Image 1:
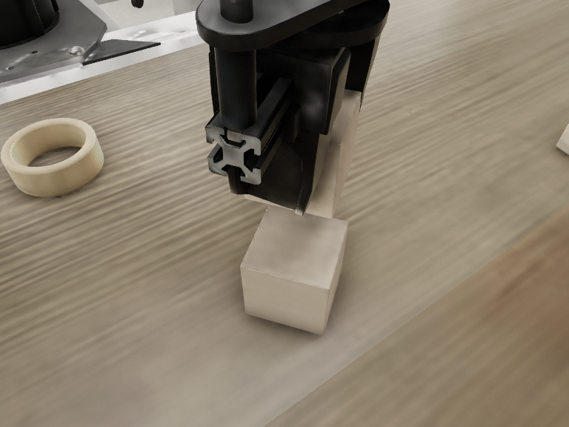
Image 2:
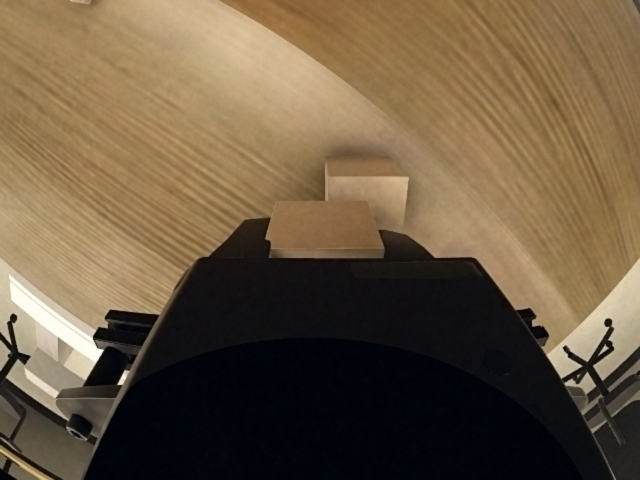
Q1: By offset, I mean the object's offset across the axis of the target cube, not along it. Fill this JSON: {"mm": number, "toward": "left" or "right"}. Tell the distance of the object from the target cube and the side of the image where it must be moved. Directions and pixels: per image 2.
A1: {"mm": 17.4, "toward": "right"}
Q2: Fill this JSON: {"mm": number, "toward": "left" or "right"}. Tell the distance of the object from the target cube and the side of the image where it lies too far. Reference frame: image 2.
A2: {"mm": 17.4, "toward": "left"}
